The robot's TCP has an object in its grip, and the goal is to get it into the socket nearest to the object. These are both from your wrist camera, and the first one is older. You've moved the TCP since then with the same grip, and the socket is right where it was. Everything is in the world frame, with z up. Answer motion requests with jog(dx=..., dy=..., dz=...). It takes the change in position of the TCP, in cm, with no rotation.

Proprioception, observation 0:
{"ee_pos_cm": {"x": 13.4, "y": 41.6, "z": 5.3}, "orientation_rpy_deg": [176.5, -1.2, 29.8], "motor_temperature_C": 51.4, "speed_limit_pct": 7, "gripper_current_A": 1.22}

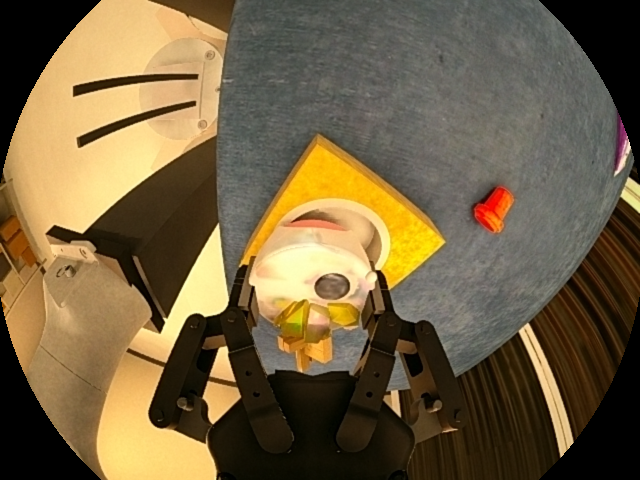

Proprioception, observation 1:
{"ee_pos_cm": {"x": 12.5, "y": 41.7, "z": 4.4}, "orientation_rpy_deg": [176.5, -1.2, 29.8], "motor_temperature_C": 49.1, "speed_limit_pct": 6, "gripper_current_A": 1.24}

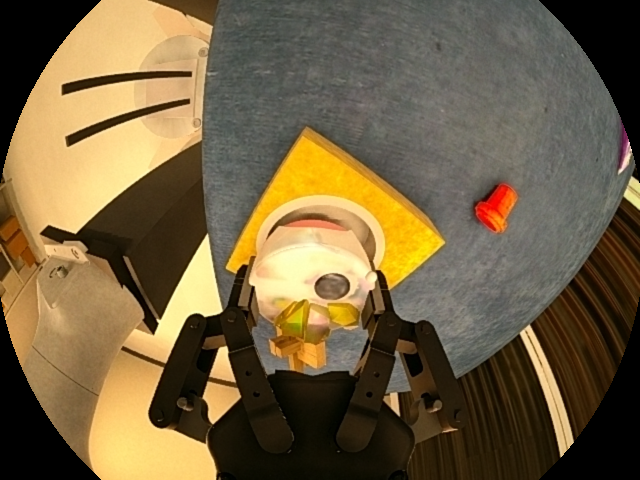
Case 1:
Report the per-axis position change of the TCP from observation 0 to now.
{"x": -0.9, "y": 0.1, "z": -0.9}
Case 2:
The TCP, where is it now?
{"x": 12.5, "y": 41.7, "z": 4.4}
